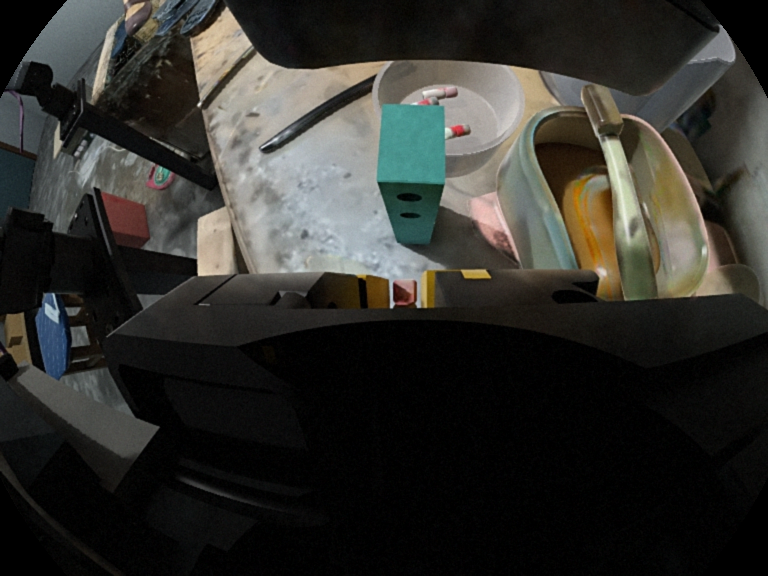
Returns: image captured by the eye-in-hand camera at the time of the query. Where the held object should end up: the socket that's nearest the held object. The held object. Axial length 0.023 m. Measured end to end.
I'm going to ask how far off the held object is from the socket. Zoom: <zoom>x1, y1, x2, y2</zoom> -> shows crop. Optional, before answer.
<zoom>290, 170, 470, 350</zoom>
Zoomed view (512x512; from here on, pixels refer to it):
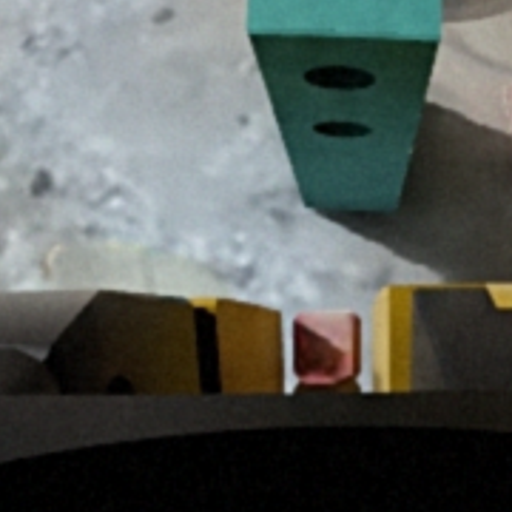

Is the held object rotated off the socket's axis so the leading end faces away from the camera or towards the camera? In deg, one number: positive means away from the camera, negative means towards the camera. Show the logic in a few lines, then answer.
If it were straight, the held object would be seen about 87° from end-on
It's seen about 93° from end-on
Its tail end leans 93 - 87 = 6° away from the camera, so its leading end points towards the camera
So: -6

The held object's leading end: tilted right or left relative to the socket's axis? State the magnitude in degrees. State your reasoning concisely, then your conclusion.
Leading end at (326, 312)
10 mm back along its center line: (327, 395)
If it were straight, that would be at (321, 395)
The difference has a component of 5.8 px right
At about 8.34 px/mm, that's 5.8 / 8.34 = 0.7 mm
Its tail end leans asin(0.7 / 10) = 4° that way, so its leading end points left
So: Left, 4°
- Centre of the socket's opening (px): (339, 78)
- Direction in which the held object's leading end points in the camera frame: [-0.02, -1.00, -0.08]
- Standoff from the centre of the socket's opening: 28.5 mm
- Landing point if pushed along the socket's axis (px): (338, 83)
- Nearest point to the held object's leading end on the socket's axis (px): (327, 311)
